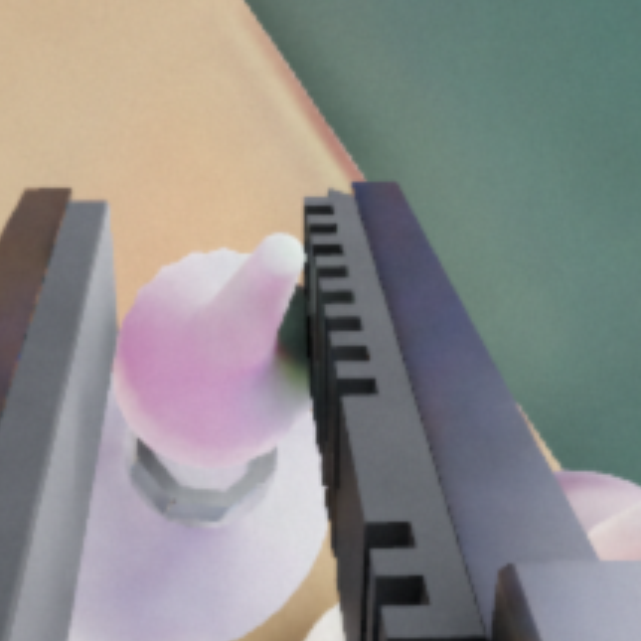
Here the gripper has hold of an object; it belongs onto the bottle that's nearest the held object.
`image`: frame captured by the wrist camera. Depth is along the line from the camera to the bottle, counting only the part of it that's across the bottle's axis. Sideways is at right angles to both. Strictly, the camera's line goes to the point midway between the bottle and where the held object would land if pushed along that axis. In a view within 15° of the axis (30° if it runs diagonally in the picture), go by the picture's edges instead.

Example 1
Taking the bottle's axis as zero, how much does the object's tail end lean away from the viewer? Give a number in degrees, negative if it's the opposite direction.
-7

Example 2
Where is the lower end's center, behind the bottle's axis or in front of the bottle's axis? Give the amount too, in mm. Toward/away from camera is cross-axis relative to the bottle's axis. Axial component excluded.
behind, 4.5 mm

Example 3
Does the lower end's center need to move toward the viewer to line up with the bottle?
yes

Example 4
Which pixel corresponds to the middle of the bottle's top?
(206, 436)

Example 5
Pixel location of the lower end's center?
(207, 374)

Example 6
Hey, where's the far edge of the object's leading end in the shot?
(247, 289)

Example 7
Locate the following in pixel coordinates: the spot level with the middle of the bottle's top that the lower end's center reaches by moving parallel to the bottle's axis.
(204, 382)

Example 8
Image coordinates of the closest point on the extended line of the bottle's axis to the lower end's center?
(210, 429)
